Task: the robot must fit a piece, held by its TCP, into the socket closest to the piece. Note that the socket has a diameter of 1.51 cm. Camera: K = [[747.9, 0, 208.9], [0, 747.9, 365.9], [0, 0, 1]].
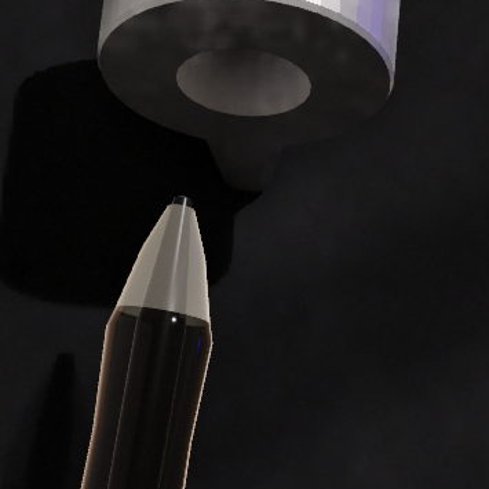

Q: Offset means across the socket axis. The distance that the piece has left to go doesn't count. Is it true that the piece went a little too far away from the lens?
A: No

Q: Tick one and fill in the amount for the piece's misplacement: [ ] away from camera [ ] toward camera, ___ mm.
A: Toward camera, 1 mm

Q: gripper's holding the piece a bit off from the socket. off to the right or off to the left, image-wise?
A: to the left

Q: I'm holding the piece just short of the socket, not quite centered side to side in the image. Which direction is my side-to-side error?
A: Leftward.

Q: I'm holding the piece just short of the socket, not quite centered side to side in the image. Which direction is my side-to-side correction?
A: Rightward.

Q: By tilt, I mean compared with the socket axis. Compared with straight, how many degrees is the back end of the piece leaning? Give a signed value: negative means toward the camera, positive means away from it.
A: +2°

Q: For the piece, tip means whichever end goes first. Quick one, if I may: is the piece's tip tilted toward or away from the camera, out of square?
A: Toward

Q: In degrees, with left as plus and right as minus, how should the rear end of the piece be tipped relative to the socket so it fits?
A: -3°
